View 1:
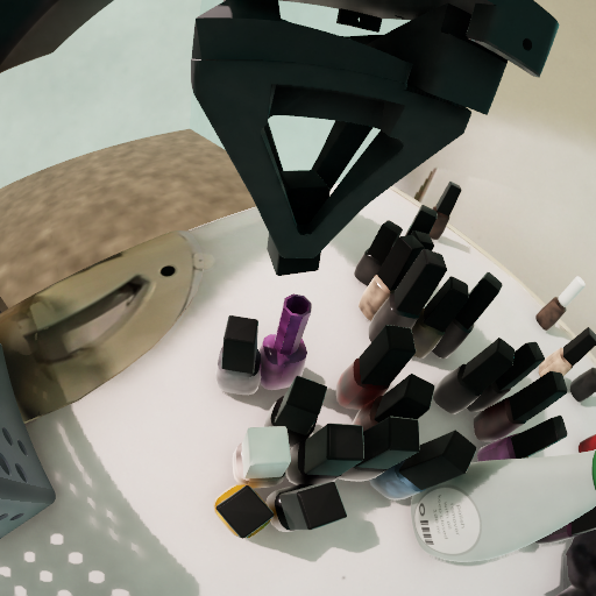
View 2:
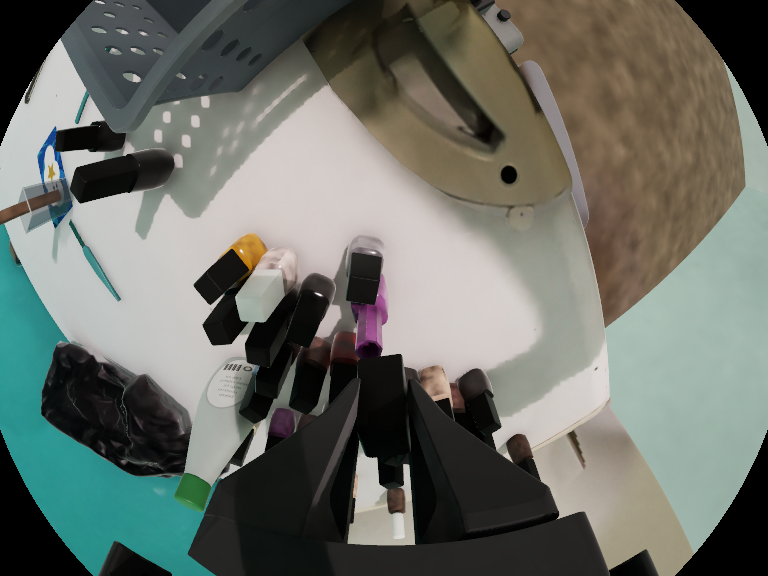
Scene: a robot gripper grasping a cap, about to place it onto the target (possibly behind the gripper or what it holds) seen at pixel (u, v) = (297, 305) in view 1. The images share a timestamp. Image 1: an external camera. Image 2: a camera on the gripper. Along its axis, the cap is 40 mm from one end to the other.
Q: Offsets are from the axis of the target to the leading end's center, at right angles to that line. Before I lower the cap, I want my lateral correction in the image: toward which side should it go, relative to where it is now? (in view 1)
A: The right.

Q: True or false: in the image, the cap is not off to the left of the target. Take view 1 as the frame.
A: False

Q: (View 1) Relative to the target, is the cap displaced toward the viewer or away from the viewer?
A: Away from the viewer

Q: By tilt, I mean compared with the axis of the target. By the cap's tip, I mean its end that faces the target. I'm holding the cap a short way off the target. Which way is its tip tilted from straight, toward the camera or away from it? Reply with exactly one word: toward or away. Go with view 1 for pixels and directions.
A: away

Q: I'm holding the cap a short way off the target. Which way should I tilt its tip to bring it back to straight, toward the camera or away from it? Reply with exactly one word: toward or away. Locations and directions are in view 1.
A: toward

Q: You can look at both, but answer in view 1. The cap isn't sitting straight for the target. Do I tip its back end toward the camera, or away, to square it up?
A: Away

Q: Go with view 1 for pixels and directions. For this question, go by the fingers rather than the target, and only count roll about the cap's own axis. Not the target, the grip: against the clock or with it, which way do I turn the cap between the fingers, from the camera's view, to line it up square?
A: with

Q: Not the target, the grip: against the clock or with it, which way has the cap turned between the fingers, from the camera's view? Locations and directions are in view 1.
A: against

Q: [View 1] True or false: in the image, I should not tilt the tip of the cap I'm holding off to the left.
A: False

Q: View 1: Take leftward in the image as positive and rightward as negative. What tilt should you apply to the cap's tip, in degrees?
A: 4°

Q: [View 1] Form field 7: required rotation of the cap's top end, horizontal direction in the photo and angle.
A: Right, 4°
